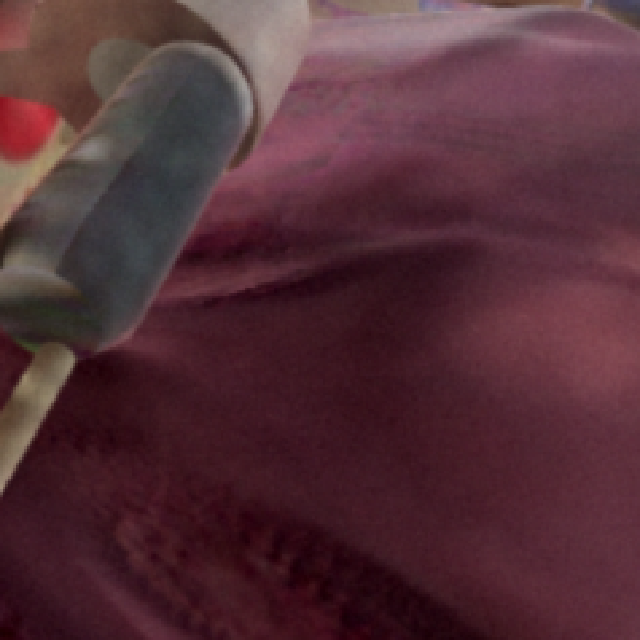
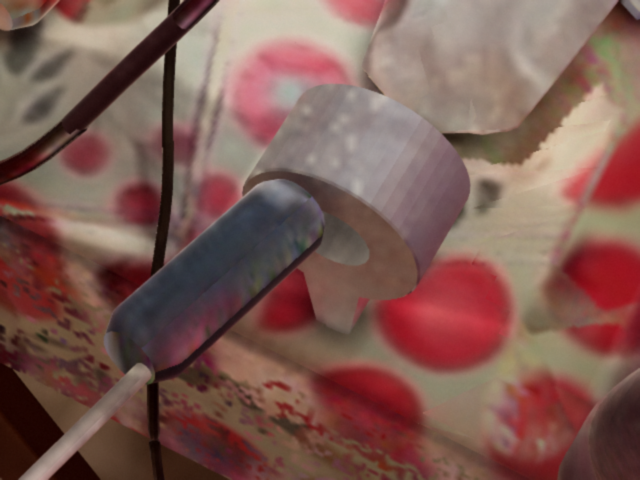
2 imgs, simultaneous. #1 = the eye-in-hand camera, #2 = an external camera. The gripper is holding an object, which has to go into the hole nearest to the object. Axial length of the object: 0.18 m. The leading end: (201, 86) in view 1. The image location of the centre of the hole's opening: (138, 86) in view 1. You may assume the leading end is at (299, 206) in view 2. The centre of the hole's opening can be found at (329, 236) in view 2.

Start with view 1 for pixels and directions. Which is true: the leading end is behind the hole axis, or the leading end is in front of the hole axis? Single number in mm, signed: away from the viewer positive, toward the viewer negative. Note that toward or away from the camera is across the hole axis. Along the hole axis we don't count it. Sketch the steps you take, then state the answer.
View 1: leading end at (201, 86), hole at (138, 86)
View 2: leading end at (299, 206), hole at (329, 236)
Let g be the gap along the axis, d the offset away from view 1's camera, and s the offset to the right in view 1
s ≈ 9.7 mm
In view 1 it looks -6.8 mm out along the axis: 0.76 g + 0.65 d - 0.02 s = -6.8
In view 2 it looks -10.5 mm across the axis (right is positive): 0.91 d + 0.41 s = -10.5
Solving: g = 4.9 mm, d = -15.9 mm
Answer: -15.9
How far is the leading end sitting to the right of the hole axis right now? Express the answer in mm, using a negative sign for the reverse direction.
9.7
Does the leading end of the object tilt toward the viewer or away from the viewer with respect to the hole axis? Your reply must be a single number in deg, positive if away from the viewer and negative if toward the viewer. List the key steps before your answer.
If it were straight, the object would be seen about 47° from end-on
It's seen about 33° from end-on
Its rear end leans 47 - 33 = 14° toward the viewer, so its leading end points away from the viewer
Answer: 14
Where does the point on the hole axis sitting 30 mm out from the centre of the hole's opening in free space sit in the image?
(62, 191)
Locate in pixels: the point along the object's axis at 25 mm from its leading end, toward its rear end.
(154, 160)
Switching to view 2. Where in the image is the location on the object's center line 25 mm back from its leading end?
(236, 264)
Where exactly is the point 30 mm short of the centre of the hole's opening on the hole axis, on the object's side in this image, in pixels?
(274, 327)
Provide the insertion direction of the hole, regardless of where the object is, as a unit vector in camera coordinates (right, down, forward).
[0.47, -0.76, 0.46]
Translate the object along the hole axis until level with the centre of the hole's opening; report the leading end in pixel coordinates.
(308, 191)
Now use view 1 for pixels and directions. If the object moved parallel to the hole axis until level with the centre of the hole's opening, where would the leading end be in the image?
(212, 69)
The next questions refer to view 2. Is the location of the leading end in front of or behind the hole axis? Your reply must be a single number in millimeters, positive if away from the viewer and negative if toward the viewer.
-15.4
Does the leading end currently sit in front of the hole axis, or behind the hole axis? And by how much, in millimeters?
15.4 mm in front
